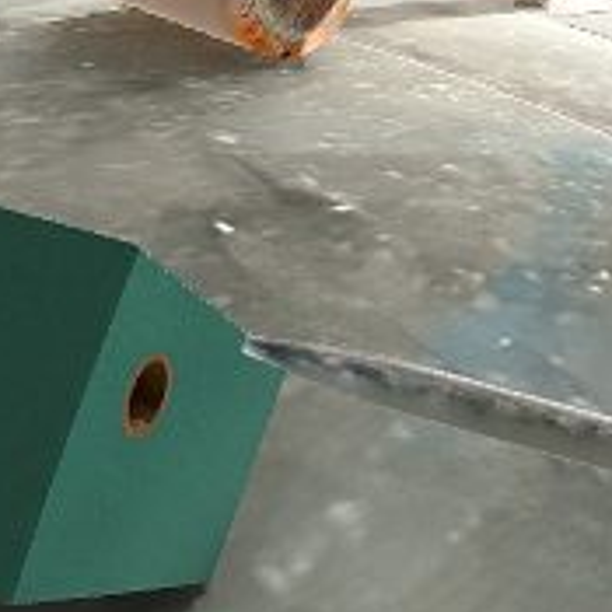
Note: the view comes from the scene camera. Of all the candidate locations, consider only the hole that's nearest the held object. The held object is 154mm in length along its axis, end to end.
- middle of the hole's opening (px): (148, 395)
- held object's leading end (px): (247, 344)
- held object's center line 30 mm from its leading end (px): (528, 420)
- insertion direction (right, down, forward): [-0.91, -0.29, 0.31]
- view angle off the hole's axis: 64 deg
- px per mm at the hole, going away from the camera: 4.4
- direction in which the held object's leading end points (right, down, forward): [-0.92, -0.25, 0.31]
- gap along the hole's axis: 6 mm
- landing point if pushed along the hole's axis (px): (197, 328)
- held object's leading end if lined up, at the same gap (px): (199, 414)
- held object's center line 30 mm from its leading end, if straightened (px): (524, 432)

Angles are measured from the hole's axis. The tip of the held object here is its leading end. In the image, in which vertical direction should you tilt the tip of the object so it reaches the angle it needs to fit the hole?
Up

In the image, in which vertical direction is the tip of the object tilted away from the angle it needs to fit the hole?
Down

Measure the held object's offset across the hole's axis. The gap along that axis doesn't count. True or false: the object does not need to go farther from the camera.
True

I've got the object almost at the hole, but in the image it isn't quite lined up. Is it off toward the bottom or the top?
top

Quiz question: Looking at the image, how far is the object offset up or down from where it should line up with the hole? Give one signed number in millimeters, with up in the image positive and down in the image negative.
+8 mm
